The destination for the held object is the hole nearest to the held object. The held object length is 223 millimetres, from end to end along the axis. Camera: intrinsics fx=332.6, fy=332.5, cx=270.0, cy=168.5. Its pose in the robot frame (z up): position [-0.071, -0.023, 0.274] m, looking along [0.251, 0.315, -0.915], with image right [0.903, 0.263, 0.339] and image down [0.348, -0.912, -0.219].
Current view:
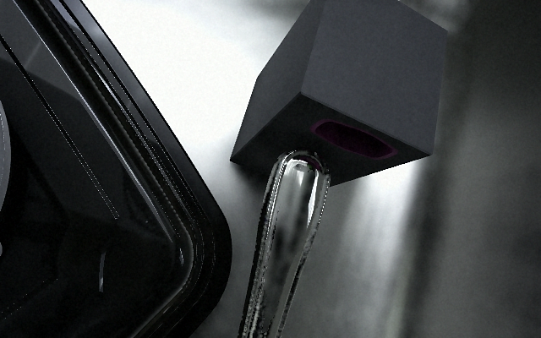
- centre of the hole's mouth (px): [353, 140]
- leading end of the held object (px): [308, 149]
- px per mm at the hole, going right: 3.3
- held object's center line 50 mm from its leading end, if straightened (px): [269, 301]
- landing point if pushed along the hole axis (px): [309, 144]

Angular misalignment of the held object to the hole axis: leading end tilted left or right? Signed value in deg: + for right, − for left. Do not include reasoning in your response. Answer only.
1

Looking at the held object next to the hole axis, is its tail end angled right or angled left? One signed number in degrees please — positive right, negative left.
-1

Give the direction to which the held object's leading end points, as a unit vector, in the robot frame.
[-0.02, 1.00, 0.06]

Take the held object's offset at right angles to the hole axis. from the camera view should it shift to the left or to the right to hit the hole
to the right

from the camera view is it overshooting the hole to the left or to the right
to the left

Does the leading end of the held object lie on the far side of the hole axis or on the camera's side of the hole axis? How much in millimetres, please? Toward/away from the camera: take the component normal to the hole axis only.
far side, 10 mm

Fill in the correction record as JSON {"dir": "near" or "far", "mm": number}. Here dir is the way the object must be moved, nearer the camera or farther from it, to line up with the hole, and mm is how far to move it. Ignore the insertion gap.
{"dir": "near", "mm": 10}

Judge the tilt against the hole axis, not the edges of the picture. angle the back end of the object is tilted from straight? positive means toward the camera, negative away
-4°

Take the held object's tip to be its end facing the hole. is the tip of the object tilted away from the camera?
no

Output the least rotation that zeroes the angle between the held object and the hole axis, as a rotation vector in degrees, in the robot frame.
[-4, 0, -1]

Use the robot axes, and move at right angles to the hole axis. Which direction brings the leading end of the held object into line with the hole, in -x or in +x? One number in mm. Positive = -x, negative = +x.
-8
